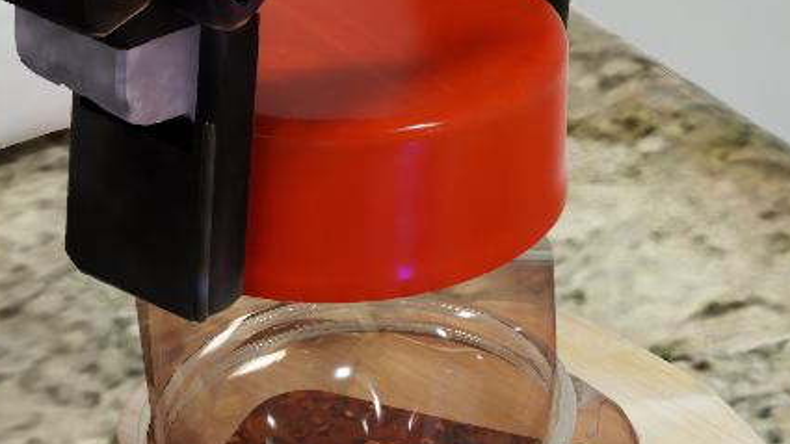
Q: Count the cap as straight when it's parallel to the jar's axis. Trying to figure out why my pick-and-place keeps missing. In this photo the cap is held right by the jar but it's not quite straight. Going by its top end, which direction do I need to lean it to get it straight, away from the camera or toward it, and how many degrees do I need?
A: Toward the camera, 6°
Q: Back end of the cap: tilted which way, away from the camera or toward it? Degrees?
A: Away from the camera, 6°
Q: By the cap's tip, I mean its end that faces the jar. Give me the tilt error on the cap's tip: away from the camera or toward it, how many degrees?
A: Toward the camera, 6°
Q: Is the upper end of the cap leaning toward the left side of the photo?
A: No
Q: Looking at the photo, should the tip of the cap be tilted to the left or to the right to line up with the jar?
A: To the right.
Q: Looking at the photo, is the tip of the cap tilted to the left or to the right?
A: To the left.
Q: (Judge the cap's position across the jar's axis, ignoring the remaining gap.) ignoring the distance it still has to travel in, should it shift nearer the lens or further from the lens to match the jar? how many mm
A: nearer the lens, 7.9 mm
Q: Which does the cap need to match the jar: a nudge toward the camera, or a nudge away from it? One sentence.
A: It needs a nudge toward the camera.
